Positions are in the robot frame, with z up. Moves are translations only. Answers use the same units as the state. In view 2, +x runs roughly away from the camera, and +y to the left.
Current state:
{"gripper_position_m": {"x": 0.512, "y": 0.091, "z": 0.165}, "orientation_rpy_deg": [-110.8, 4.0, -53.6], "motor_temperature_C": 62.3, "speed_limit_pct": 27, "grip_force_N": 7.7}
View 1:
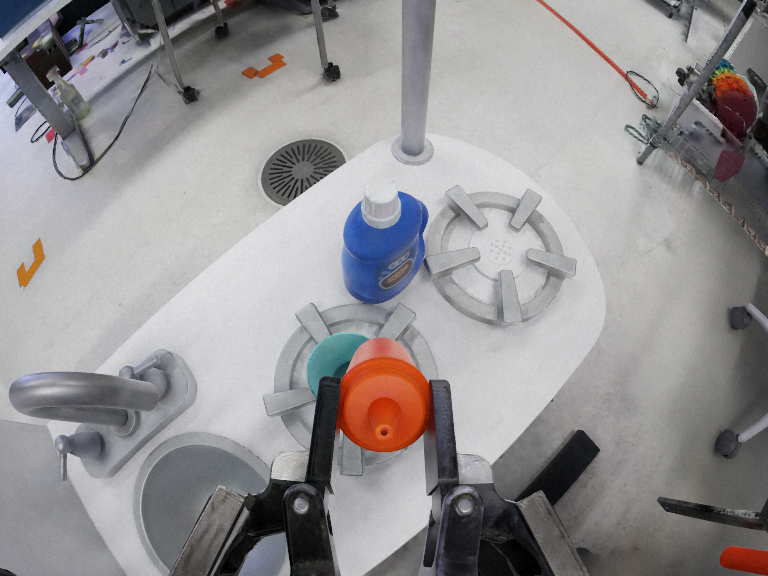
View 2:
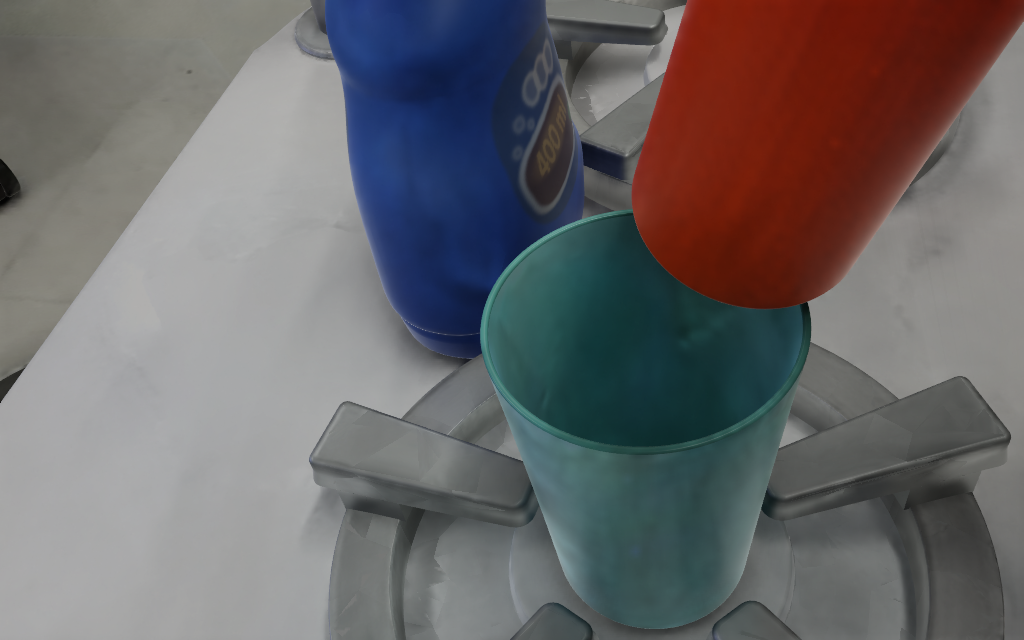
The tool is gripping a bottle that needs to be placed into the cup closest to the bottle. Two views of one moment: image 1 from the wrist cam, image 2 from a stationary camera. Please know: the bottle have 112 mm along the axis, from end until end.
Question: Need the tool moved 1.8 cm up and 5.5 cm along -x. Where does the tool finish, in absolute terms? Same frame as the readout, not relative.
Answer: {"x": 0.457, "y": 0.091, "z": 0.183}
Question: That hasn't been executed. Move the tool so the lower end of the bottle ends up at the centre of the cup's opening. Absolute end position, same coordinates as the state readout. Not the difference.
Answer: {"x": 0.498, "y": 0.107, "z": 0.157}
